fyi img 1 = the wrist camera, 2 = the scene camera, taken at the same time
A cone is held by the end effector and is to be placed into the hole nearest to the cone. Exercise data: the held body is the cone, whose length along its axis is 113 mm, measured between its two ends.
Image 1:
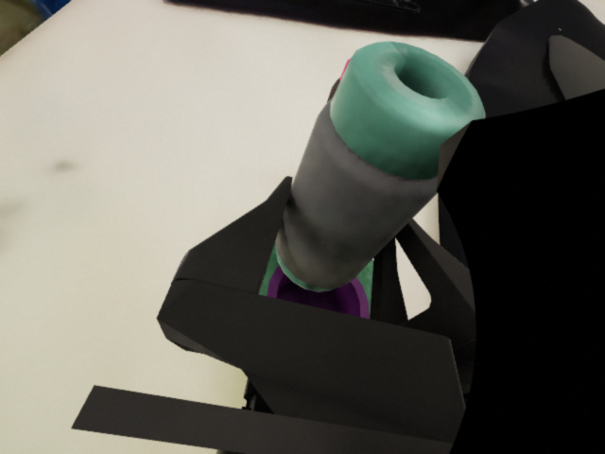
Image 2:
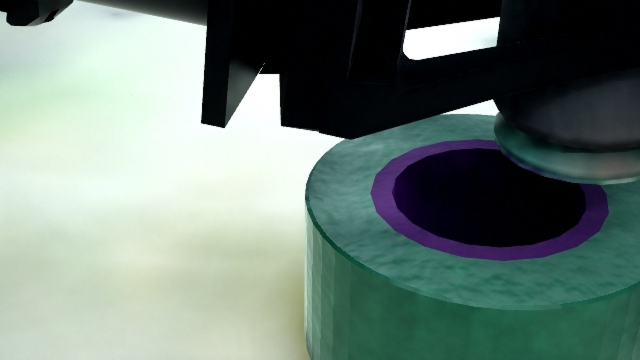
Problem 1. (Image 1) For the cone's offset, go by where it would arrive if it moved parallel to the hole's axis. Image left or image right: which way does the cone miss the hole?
Image left
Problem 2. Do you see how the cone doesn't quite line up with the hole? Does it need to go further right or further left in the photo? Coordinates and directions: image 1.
It needs to go further right.
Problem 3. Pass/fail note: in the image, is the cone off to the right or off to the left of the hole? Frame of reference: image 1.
Off to the left
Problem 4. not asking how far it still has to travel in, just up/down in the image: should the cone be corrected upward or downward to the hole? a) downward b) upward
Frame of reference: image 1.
a
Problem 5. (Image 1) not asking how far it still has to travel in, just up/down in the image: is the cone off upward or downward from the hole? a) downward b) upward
b
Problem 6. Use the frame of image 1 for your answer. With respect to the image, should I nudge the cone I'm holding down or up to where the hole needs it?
down
